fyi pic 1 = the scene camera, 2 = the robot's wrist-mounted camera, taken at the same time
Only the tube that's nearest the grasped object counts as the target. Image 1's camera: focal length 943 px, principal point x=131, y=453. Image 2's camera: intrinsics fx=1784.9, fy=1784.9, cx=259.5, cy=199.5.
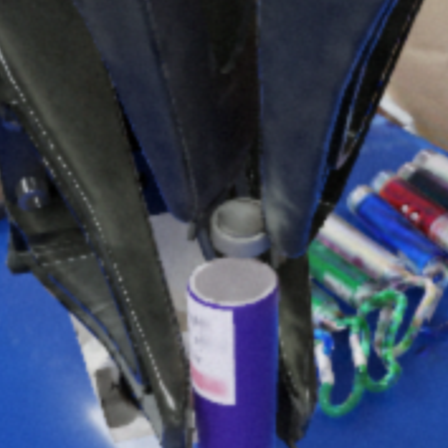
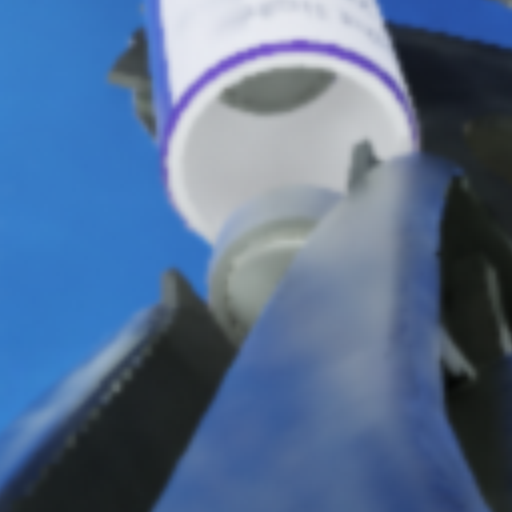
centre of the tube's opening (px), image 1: x=232, y=281
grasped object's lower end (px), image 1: x=242, y=236
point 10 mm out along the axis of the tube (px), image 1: x=230, y=217
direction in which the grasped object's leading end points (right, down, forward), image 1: [0.09, 0.54, 0.84]
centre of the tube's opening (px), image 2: x=290, y=160
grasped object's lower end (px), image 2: x=306, y=265
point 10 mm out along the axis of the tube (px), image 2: x=317, y=276
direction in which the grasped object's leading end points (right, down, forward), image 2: [0.11, -0.46, 0.88]
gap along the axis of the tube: 6.5 mm
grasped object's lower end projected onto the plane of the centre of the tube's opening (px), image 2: x=289, y=191
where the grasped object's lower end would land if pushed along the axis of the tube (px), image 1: x=244, y=277
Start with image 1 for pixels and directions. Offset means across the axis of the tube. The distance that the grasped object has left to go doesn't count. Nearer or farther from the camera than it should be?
farther
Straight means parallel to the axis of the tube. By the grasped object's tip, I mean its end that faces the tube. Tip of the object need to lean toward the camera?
Yes
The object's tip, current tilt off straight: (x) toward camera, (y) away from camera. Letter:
y
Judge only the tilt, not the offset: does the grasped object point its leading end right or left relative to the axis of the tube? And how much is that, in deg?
left, 1.4 deg
